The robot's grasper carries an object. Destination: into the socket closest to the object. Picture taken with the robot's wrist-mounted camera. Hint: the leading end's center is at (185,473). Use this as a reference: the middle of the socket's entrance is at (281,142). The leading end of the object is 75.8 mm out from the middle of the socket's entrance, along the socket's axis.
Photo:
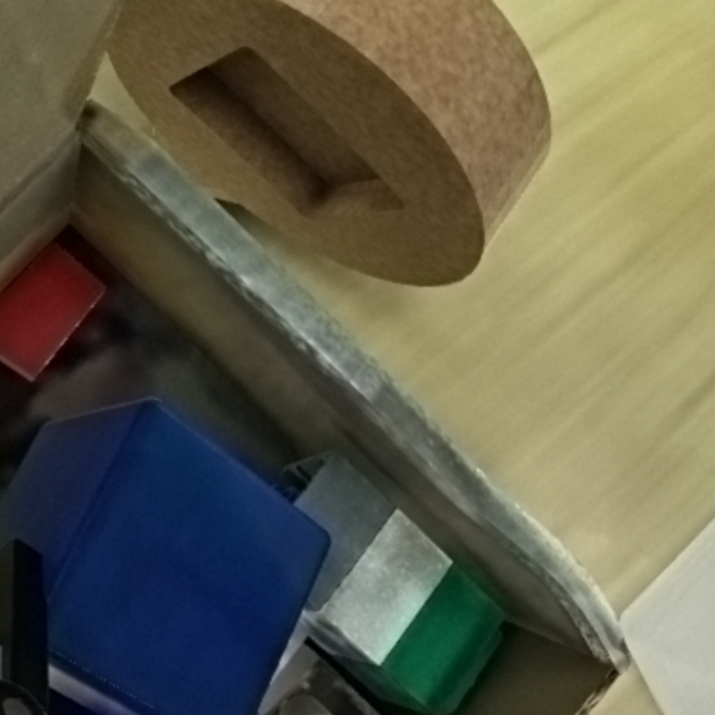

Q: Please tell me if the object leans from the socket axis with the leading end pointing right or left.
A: Left
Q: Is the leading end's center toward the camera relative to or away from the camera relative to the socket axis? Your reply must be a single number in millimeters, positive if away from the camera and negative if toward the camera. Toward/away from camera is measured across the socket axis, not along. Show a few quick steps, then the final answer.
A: Leading end at (185,473), socket at (281,142)
Gap along the axis ≈ 75.8 mm
Pushed straight in, it lands at (390,194)
Its miss has a component of 24.5 px toward the camera
Scale that way ≈ 1.86 px/mm
Offset = 24.5 / 1.86 = 13.2 mm
=> -13.2
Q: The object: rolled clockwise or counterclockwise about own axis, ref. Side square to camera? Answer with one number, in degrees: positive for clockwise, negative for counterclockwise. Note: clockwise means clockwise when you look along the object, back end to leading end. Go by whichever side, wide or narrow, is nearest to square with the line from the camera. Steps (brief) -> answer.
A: Across its leading end, its midline runs from (93,404) to (267,534)
Square to the camera, that would run from (78,418) to (292,528)
So it's rolled about 28° clockwise
=> 28
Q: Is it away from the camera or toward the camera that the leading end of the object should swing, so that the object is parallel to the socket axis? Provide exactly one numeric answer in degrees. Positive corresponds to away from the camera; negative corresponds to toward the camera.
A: -15
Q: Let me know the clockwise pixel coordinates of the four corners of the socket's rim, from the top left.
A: (165,88), (247,44), (409,209), (306,219)
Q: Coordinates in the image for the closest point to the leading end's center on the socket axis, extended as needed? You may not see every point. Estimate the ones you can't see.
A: (80,402)
